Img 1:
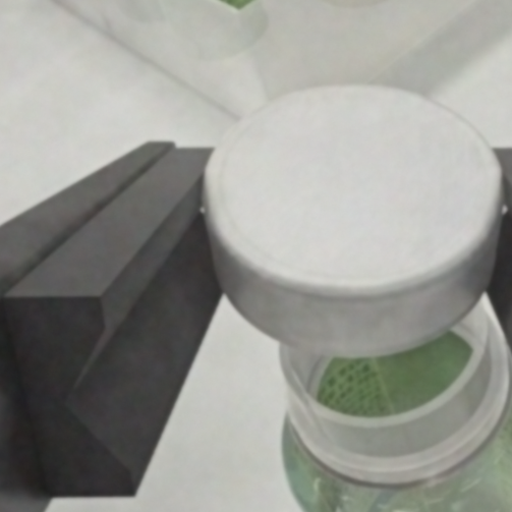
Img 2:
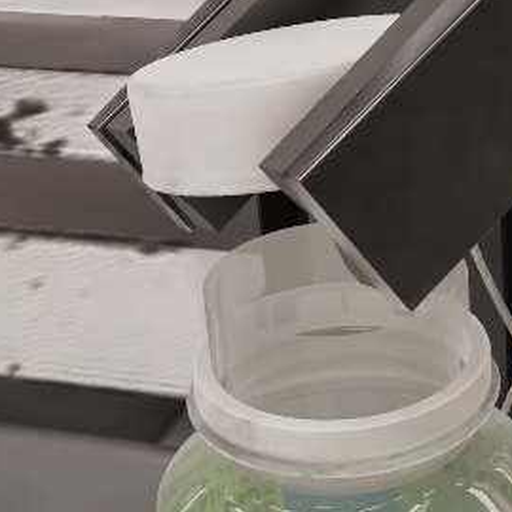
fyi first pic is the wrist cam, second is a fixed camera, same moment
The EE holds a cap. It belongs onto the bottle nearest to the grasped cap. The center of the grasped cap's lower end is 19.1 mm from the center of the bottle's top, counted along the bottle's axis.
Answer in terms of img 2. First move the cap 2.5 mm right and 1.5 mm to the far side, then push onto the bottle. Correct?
No. Swing the cap's top 6 degrees right and 10 degrees to the near side, pivoting on its lower end. Then make that move, and guide it straight on.
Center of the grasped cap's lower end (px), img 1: (354, 242)
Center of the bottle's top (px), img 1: (380, 332)
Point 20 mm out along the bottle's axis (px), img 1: (354, 253)
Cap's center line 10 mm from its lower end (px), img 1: (354, 190)
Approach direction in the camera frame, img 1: [0.19, 0.53, 0.83]
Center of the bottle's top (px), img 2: (335, 277)
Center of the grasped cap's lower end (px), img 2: (305, 147)
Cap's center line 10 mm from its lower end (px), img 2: (290, 69)
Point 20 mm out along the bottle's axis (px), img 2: (324, 134)
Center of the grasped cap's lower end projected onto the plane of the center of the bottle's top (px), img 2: (316, 283)
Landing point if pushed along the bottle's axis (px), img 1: (379, 317)
